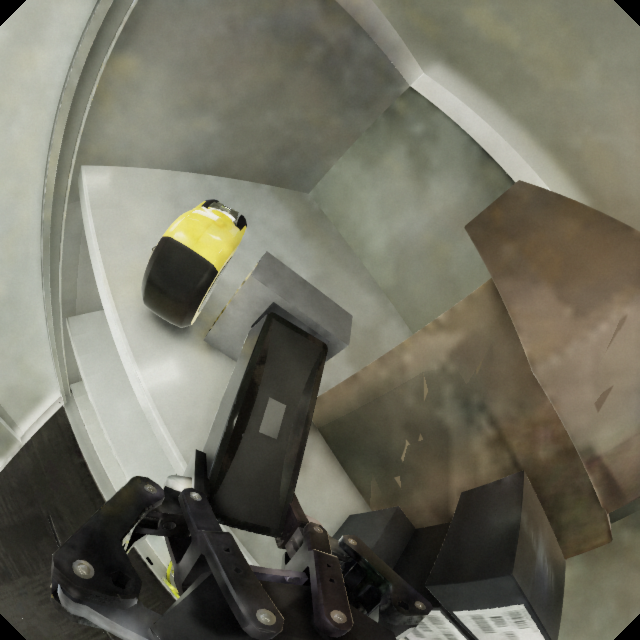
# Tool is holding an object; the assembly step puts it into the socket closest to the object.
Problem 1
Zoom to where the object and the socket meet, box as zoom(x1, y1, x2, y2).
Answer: zoom(140, 260, 480, 600)
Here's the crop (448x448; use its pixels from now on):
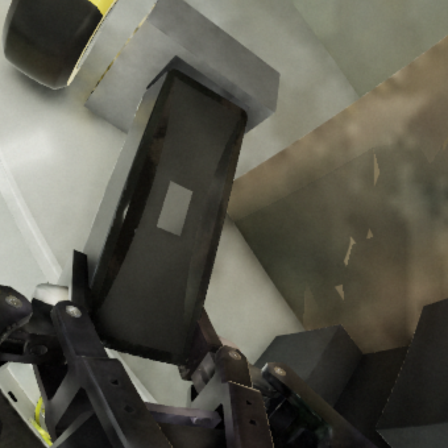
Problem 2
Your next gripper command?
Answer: Swing the object's back end 12° nearer to the camera, pivoting on its leading end. Shift the object 4 mm further from the camera. Then slide it straight in.
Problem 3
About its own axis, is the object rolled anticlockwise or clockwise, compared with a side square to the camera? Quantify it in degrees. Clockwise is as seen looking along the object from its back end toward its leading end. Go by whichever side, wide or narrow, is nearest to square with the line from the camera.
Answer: Clockwise, 21°
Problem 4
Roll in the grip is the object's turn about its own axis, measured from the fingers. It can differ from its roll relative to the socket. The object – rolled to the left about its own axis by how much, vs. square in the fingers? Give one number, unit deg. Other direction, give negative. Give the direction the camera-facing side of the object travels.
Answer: -1
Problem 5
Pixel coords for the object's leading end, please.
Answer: [195, 100]
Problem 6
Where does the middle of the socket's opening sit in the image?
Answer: [196, 98]
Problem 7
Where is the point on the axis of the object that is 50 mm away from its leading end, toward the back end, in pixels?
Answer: [167, 189]
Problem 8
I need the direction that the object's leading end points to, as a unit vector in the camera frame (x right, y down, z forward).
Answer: [0.20, -0.76, 0.61]
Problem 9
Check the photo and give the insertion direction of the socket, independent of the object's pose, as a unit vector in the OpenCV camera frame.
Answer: [0.16, -0.63, 0.76]
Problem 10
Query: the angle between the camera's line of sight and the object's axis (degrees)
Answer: 57°
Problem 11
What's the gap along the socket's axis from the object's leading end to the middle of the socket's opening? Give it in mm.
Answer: 6 mm
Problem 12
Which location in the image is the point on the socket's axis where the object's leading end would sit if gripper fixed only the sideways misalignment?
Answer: [194, 105]
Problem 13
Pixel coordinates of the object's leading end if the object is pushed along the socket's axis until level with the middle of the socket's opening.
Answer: [198, 93]
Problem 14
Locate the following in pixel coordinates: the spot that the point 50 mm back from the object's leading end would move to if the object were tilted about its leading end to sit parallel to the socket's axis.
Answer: [168, 179]
